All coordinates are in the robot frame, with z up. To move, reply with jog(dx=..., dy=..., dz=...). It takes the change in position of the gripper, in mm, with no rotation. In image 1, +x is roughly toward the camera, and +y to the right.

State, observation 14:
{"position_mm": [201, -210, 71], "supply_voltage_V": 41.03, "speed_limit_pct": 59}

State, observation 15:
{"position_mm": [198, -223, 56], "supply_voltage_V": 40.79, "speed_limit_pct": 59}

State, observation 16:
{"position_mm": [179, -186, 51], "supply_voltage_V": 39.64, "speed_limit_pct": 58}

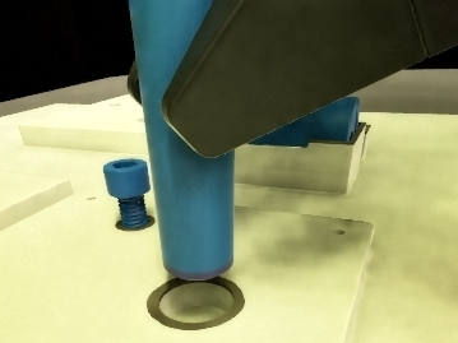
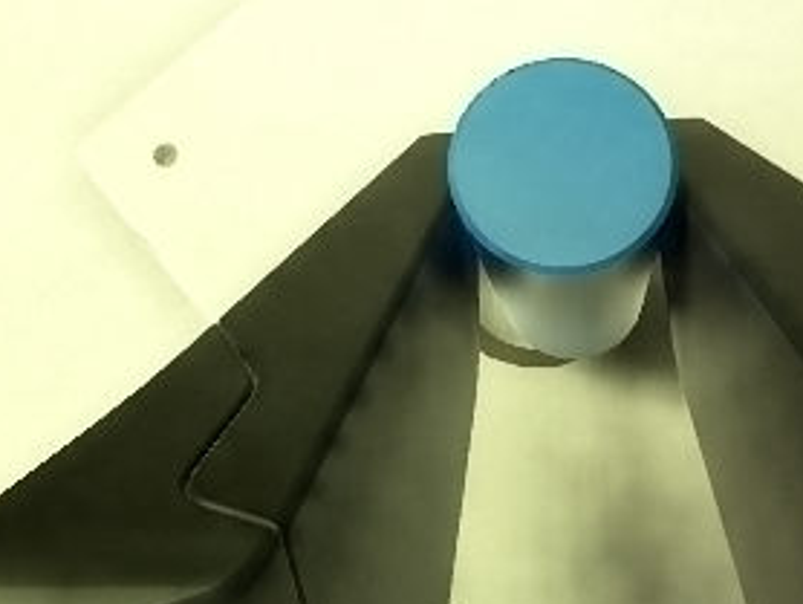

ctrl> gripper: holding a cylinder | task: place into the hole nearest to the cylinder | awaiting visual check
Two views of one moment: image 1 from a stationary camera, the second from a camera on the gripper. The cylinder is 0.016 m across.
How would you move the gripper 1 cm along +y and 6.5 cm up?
jog(dx=0, dy=10, dz=65)
